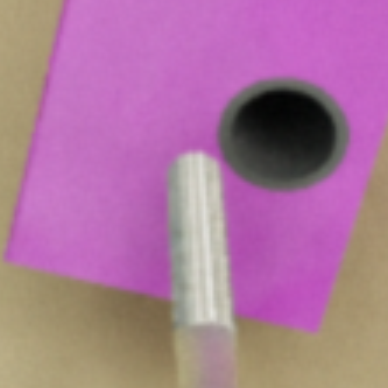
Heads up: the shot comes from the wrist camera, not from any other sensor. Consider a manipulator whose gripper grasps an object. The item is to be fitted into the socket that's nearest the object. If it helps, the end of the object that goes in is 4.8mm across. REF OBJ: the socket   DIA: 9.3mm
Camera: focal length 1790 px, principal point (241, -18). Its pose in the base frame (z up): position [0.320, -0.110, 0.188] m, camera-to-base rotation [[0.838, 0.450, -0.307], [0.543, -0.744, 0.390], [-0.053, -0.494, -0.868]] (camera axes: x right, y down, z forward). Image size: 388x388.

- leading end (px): (194, 171)
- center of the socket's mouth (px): (283, 135)
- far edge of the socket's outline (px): (279, 181)
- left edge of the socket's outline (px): (230, 131)
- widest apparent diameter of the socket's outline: 107 px
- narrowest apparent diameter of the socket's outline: 92 px
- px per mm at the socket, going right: 11.4
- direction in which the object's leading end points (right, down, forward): [-0.06, -0.44, 0.90]
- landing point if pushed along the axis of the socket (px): (195, 155)
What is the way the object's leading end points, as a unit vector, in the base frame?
[-0.52, 0.64, -0.56]
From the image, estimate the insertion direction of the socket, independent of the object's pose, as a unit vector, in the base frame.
[-0.44, 0.69, -0.57]
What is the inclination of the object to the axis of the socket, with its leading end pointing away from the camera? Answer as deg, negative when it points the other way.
0
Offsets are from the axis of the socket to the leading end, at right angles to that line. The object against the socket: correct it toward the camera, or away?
toward the camera
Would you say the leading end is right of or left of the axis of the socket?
left
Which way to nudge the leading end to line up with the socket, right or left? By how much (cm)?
right, 0.8 cm
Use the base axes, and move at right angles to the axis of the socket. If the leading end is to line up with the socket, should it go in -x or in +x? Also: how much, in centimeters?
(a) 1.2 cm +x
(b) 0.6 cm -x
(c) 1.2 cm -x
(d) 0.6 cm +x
d
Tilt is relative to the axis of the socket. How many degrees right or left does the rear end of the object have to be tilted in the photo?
6° left.
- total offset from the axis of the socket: 0.8 cm
